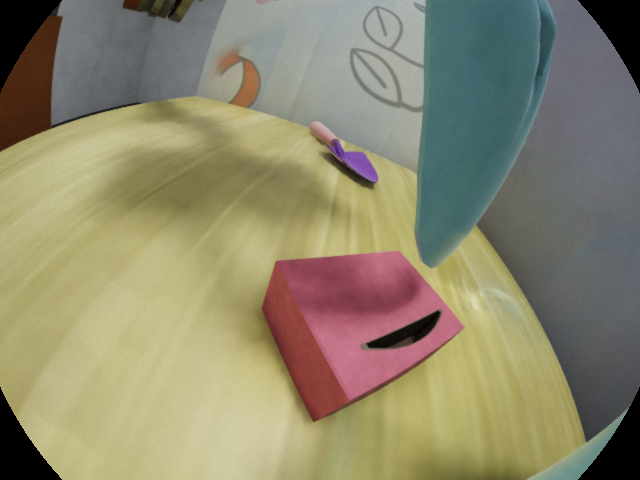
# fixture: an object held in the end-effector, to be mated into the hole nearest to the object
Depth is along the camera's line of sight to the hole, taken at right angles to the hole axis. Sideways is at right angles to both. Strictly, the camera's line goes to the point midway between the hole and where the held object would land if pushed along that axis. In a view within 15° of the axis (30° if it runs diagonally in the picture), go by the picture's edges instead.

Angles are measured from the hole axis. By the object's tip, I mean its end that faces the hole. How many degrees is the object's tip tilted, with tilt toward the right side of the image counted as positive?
4°
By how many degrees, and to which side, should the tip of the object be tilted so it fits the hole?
4° to the left
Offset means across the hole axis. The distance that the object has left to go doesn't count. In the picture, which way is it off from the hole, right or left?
left
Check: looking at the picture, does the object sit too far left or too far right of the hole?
Too far left
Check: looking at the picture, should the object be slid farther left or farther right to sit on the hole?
Farther right
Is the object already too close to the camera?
No
